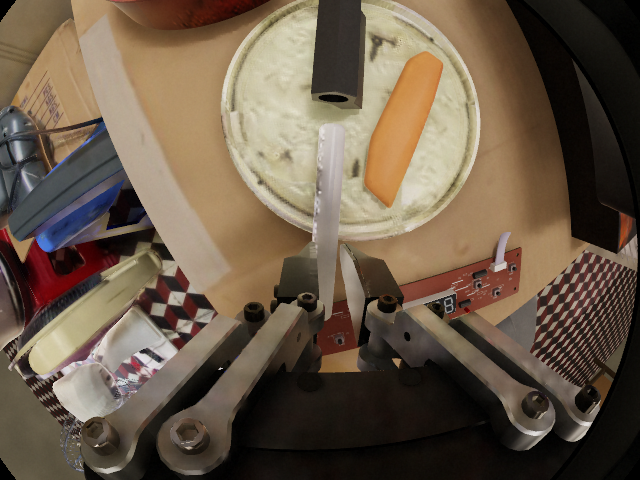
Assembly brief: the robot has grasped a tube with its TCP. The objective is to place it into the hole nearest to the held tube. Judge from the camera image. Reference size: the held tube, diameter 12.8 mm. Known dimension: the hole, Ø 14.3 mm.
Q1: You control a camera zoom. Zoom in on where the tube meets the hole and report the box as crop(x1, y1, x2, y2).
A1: crop(260, 50, 440, 230)
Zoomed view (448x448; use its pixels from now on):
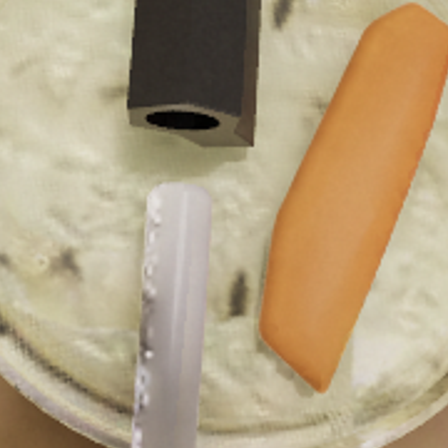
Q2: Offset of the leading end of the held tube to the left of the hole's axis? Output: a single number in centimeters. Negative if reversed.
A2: -0.06
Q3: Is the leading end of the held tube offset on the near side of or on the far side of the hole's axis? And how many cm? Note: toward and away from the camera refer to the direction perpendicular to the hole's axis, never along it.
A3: 0.58 cm to the far side
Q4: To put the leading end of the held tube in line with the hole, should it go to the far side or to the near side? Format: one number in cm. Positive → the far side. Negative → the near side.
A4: -0.58
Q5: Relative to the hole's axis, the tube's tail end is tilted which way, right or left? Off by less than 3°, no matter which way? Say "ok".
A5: ok
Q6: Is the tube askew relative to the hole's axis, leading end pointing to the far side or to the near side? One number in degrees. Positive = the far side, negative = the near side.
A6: 4
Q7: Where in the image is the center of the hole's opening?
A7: [182, 120]
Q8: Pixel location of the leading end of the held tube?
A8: [181, 189]
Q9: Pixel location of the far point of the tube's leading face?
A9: [180, 196]
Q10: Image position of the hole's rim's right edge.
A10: [220, 123]
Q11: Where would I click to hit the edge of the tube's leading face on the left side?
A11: [149, 187]
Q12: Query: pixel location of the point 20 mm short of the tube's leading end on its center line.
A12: [174, 287]
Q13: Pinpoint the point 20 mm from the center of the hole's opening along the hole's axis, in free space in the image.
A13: [175, 221]
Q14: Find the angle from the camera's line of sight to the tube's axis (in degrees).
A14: 76
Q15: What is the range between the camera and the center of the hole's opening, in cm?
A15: 13.2 cm
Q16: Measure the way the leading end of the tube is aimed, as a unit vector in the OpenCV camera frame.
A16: [0.06, -0.98, -0.19]
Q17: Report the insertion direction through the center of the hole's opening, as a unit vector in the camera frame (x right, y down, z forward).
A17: [0.07, -0.96, -0.26]
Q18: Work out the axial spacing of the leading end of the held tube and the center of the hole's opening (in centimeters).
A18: 1.27
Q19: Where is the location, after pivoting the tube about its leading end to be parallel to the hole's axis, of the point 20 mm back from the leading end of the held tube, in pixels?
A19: [174, 287]
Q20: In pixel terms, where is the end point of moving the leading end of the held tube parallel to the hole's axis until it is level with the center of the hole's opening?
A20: [185, 128]
